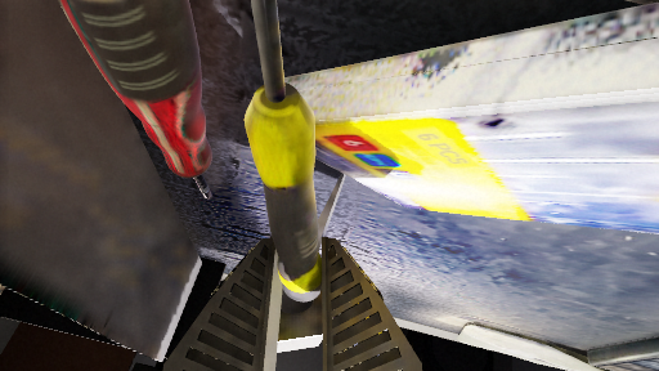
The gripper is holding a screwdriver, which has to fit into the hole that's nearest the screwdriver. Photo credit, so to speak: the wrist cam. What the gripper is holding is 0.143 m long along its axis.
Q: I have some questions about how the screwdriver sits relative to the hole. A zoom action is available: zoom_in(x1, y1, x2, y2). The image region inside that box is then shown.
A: zoom_in(220, 230, 350, 360)
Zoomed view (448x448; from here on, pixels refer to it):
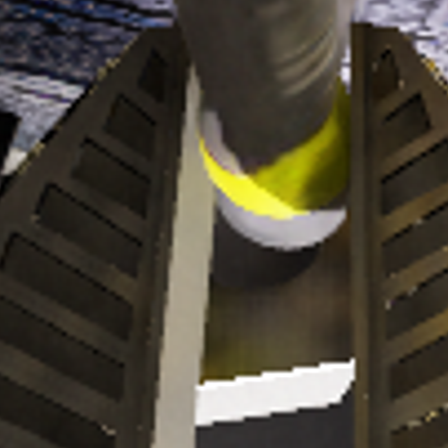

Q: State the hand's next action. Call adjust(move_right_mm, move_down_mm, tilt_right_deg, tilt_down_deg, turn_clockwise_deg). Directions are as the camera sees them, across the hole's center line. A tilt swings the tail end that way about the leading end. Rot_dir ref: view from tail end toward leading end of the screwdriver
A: adjust(-3.6, 2.4, 5, 1, 0)
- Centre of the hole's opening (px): [248, 207]
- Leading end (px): [284, 183]
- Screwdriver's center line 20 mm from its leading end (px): [275, 118]
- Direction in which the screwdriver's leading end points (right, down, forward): [-0.02, 0.52, 0.86]
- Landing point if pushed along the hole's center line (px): [283, 186]
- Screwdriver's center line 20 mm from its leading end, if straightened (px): [295, 124]
